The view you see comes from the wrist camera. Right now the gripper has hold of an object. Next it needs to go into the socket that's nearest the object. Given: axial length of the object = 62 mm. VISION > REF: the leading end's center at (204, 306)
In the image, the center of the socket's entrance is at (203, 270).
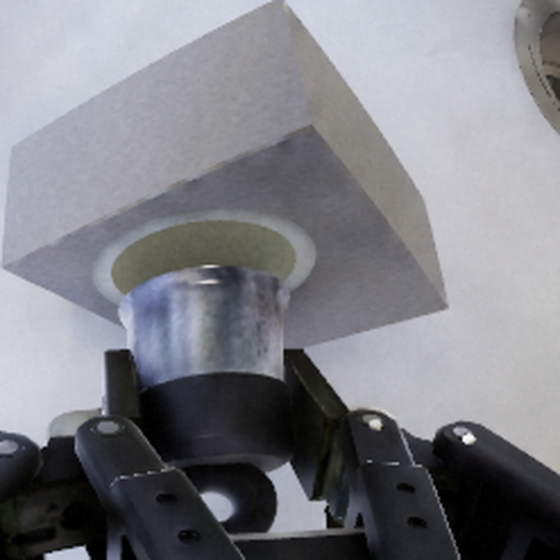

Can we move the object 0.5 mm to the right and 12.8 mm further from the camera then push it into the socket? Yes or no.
No. That move goes the wrong way. Shift the object 0.5 mm to the right and 12.8 mm nearer to the camera. Then slide it straight in.

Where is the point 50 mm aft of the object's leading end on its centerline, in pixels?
(215, 506)

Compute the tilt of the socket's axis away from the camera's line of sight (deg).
61°

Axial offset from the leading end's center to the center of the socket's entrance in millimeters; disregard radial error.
3.0 mm

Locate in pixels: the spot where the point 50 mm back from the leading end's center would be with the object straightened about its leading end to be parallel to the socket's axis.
(213, 506)

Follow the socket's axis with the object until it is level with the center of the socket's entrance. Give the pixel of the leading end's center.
(203, 295)
